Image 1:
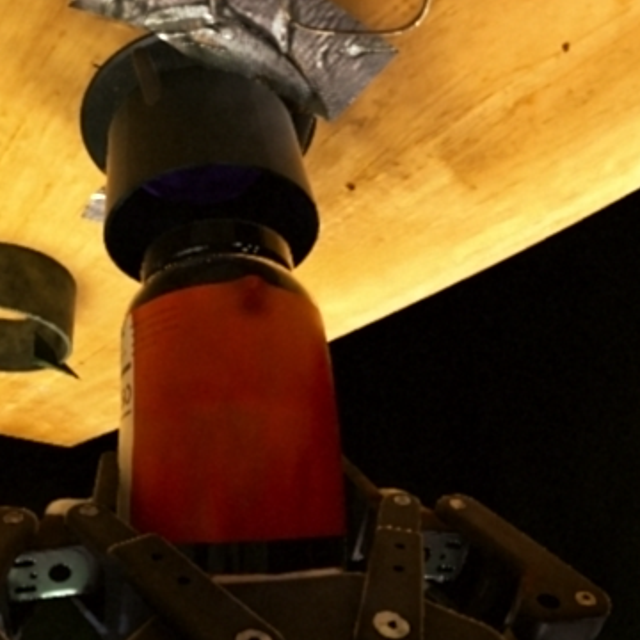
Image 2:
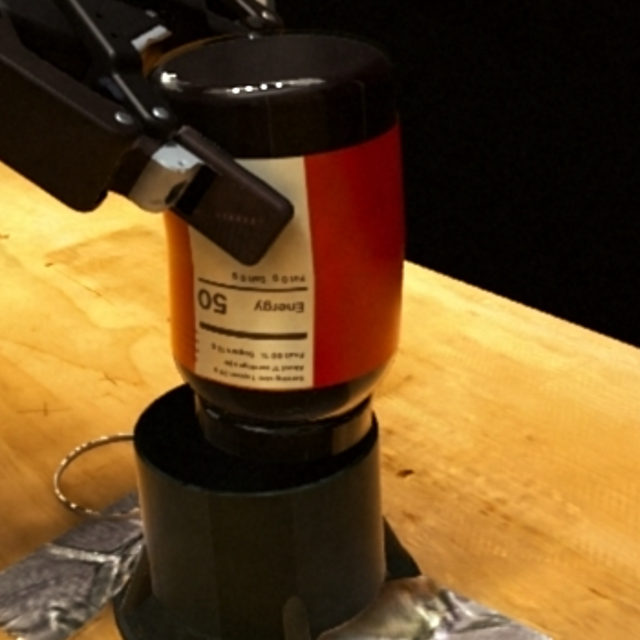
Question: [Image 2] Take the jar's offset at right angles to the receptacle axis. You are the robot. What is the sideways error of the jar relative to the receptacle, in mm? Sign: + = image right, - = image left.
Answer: +9.8 mm
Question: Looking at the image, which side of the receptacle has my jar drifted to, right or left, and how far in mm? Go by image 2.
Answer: Right, 9.8 mm
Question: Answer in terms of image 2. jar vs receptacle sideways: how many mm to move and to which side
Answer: 9.8 mm, left
